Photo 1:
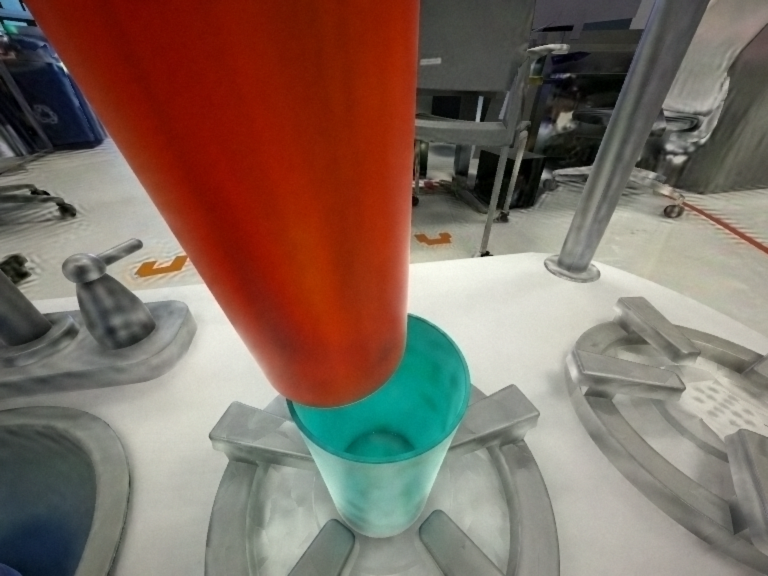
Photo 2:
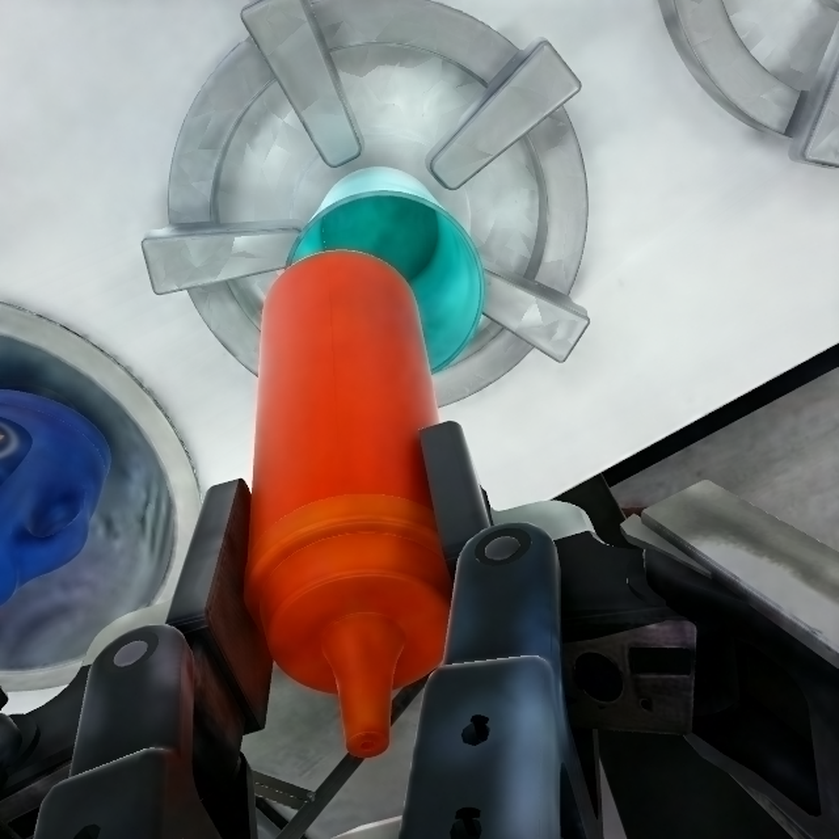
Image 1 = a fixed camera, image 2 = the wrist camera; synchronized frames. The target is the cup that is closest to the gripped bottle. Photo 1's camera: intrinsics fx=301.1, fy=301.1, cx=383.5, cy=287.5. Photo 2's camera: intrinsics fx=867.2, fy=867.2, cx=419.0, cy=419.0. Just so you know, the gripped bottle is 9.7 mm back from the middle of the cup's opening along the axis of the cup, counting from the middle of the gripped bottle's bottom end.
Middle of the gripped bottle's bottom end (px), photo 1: (335, 338)
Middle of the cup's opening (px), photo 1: (378, 367)
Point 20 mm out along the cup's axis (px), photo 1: (377, 310)
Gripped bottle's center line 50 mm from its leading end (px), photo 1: (278, 130)
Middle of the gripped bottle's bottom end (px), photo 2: (340, 318)
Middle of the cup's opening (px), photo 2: (384, 293)
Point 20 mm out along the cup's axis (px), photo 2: (387, 319)
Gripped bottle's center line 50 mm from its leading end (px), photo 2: (351, 455)
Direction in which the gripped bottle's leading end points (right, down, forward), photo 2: [-0.11, -0.60, 0.79]
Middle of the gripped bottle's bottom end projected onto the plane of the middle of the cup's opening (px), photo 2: (341, 305)
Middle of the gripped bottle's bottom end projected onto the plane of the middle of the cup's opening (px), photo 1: (338, 364)
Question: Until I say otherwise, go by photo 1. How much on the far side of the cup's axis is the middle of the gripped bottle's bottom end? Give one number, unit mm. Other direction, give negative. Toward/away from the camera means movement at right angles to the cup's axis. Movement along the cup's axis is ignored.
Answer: 2
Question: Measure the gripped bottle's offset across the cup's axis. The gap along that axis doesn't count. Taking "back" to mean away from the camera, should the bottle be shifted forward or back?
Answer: forward
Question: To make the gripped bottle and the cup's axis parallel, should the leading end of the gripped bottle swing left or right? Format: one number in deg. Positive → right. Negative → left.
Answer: -3
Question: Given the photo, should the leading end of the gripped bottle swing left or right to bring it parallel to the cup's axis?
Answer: Left
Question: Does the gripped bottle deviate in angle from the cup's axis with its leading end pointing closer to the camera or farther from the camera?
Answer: Farther
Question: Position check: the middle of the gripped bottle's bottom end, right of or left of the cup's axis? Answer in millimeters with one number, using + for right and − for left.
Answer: -11
